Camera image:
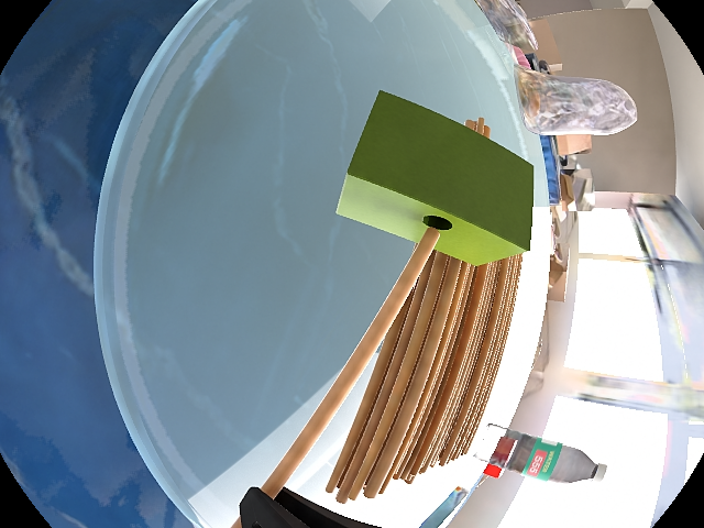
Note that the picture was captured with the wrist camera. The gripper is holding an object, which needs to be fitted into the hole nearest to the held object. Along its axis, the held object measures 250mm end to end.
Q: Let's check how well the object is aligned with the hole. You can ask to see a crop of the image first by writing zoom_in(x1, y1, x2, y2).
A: zoom_in(370, 190, 490, 310)
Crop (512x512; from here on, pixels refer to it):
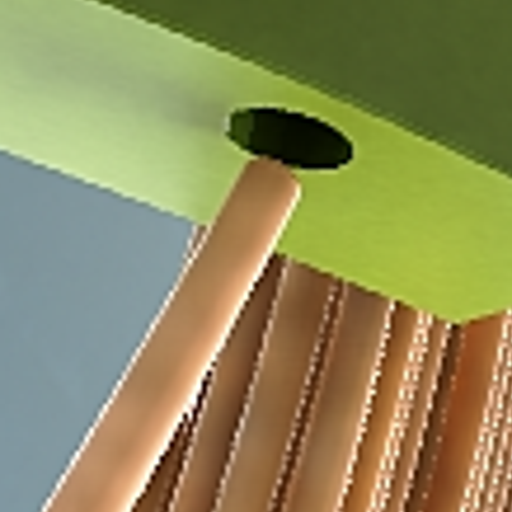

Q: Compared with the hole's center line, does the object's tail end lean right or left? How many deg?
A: left, 14°

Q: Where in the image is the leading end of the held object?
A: (277, 169)

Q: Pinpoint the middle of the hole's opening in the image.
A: (288, 140)

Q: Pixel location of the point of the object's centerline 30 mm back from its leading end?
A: (98, 491)

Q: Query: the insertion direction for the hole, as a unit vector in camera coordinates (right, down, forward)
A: [0.30, -0.93, 0.19]

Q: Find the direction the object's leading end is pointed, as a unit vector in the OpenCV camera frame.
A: [0.52, -0.85, 0.13]

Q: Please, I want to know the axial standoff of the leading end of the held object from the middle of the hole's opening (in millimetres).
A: 2.7 mm

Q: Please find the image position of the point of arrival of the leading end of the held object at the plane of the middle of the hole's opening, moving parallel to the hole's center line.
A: (283, 140)
